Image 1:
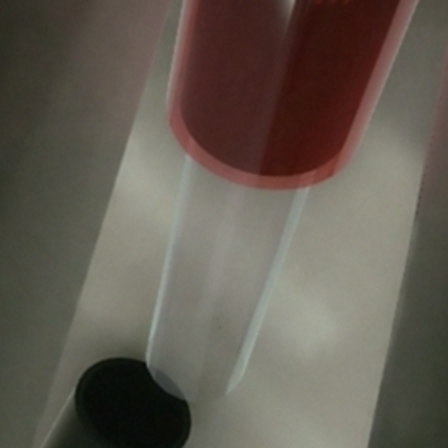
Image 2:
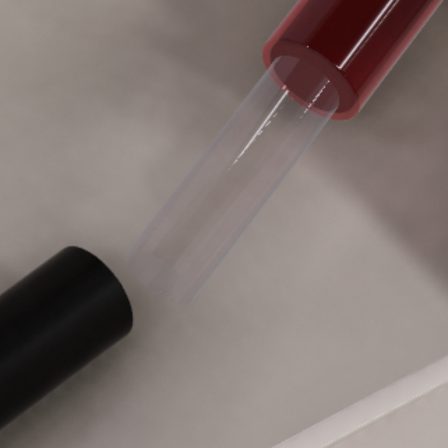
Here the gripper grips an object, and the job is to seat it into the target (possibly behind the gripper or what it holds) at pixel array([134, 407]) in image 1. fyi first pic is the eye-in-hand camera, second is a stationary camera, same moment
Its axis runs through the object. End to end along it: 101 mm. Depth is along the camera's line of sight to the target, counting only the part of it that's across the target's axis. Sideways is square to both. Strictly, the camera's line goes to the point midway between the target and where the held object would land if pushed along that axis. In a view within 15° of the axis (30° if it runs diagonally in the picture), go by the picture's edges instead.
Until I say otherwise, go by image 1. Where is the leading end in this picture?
(195, 358)
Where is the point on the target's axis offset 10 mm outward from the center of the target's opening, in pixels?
(169, 354)
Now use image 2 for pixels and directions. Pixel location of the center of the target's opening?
(95, 291)
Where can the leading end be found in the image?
(158, 277)
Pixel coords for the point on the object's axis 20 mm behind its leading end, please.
(247, 162)
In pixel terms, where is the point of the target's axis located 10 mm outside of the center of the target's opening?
(152, 249)
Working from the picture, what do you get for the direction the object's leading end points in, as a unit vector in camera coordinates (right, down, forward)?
[-0.56, 0.75, -0.35]
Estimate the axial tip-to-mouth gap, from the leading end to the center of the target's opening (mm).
9 mm
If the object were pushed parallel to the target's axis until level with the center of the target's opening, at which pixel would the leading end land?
(108, 315)
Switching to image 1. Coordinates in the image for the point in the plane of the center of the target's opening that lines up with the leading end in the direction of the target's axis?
(163, 405)
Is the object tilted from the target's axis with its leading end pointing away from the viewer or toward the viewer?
Away
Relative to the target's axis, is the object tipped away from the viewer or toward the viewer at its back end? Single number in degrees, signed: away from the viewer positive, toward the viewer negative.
-12
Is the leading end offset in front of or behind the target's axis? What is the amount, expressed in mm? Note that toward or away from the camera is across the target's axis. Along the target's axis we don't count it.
Behind, 3 mm
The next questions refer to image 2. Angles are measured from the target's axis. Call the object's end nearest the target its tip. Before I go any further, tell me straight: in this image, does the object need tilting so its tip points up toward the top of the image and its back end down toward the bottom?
Yes
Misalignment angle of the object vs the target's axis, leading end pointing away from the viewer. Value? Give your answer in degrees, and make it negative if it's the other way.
6
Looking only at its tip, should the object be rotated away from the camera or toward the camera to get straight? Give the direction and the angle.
Toward the camera, 6°
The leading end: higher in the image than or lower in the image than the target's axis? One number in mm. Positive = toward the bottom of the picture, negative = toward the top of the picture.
3
